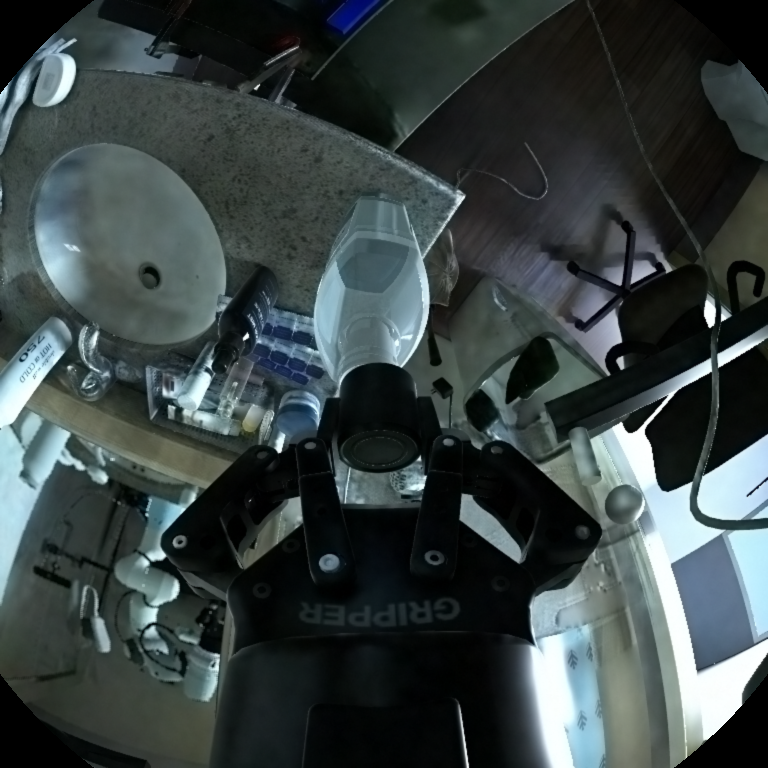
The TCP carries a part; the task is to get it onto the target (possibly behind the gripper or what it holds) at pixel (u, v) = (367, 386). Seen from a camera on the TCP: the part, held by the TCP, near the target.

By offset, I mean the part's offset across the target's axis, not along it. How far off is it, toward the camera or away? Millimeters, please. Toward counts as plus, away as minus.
+1.7 mm
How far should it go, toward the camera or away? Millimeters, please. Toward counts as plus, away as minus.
-1.7 mm
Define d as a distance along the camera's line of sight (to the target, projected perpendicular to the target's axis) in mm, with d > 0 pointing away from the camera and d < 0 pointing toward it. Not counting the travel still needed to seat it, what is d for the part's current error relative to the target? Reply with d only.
-1.7
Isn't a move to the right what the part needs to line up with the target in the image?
No
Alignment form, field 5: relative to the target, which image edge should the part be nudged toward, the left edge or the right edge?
Left edge
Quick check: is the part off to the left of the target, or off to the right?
It's off to the right.
